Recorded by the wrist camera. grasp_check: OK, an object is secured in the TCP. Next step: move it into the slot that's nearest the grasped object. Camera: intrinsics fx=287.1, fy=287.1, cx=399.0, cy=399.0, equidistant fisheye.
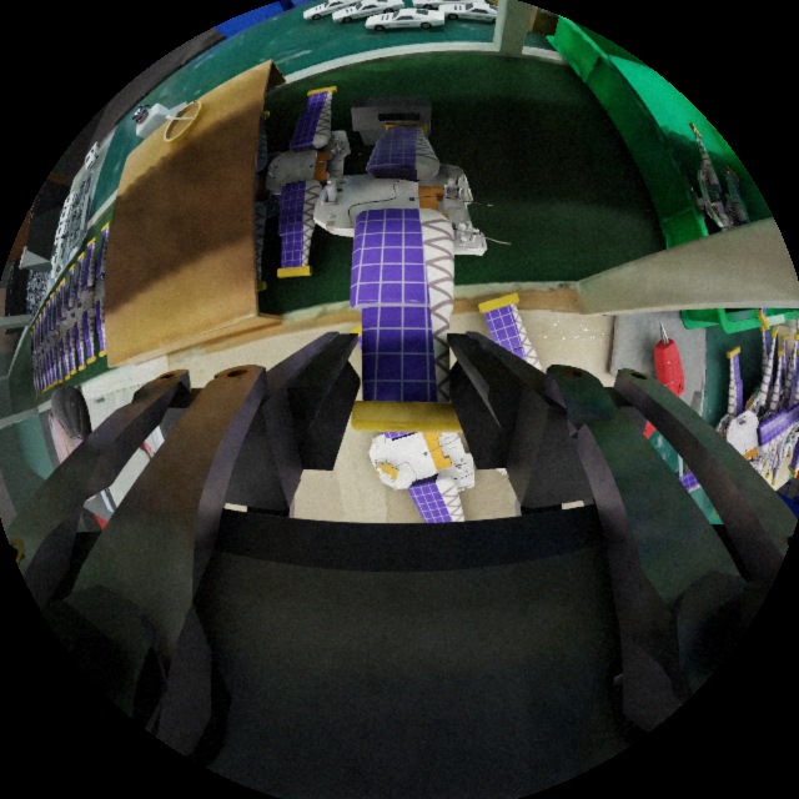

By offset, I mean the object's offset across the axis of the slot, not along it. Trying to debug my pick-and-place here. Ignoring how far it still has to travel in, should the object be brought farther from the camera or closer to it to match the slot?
Closer
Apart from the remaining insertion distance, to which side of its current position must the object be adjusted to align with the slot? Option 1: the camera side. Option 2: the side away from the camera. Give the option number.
1
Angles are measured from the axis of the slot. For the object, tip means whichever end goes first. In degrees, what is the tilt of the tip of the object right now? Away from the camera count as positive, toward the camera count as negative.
+8°
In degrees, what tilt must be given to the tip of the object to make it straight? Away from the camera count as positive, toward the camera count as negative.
-8°
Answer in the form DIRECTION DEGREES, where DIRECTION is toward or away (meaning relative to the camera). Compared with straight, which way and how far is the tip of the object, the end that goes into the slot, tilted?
away 8
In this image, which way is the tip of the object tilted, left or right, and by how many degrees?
Right, 3 degrees
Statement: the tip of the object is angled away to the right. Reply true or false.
true
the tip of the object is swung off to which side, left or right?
right
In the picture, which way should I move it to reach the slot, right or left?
left
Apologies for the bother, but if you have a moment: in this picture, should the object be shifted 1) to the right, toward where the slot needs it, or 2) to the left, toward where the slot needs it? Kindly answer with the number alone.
2
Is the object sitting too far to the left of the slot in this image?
No
